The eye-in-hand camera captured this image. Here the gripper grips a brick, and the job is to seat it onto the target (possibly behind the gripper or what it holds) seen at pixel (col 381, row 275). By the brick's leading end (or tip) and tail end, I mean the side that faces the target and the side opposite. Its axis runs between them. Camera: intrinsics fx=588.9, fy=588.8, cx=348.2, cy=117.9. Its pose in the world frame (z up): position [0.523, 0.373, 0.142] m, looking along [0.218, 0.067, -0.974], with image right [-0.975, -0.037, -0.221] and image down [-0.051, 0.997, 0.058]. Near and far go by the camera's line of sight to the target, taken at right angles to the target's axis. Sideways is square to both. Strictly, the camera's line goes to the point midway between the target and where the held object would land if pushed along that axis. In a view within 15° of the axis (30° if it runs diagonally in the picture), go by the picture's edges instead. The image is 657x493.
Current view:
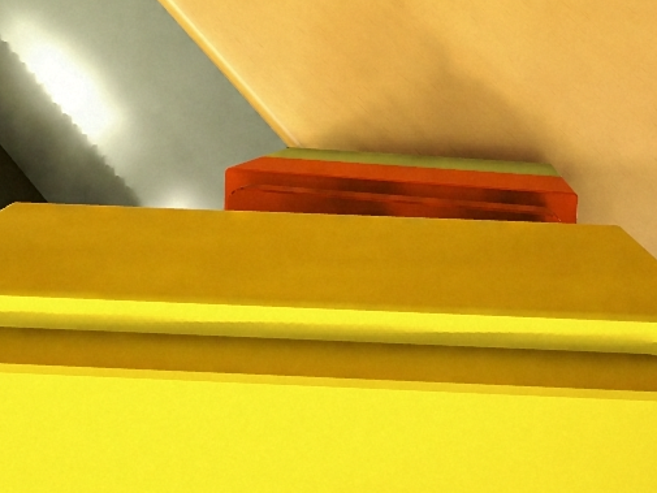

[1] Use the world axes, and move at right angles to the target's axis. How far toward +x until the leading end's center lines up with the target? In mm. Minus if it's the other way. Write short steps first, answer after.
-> Move to the right ≈ 3.3 mm, along [-0.89, 0.45, 0.00]
Move away from the viewer ≈ 2.8 mm, along [0.45, 0.89, 0.00]
x: 3.3 × -0.89 + 2.8 × 0.45 = -1.7 mm
So: -1.7

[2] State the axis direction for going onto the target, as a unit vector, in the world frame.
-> [0.00, 0.00, -1.00]

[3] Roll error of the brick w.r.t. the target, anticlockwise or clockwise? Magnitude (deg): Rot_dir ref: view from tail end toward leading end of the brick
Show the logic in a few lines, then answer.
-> Across its leading end, its midline runs from (24, 336) to (603, 361)
Matched to the target, that would run from (24, 339) to (603, 358)
So it's rolled about 1° clockwise
So: 1° clockwise

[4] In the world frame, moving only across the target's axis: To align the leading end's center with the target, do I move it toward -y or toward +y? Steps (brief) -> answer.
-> Move to the right ≈ 3.3 mm, along [-0.89, 0.45, 0.00]
Move away from the viewer ≈ 2.8 mm, along [0.45, 0.89, 0.00]
y: 3.3 × 0.45 + 2.8 × 0.89 = 4.0 mm
So: +y

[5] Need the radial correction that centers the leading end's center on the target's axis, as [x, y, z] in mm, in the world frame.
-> [-1.7, 3.9, 0.0]

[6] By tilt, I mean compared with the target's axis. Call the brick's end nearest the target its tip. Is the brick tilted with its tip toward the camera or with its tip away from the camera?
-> It's tilted 2° with its tip toward the camera.

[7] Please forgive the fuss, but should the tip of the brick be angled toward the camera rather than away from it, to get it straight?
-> No

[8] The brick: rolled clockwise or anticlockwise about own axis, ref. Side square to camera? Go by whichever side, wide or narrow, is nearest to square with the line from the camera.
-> anticlockwise

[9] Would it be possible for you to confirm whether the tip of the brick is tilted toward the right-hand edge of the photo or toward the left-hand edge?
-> It is tilted toward the left-hand edge.
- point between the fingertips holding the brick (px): (325, 214)
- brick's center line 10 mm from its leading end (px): (301, 411)
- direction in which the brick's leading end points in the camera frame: [0.03, -0.20, 0.98]
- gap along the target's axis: 38.0 mm
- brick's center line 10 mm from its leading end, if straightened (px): (280, 395)
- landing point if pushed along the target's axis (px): (373, 252)
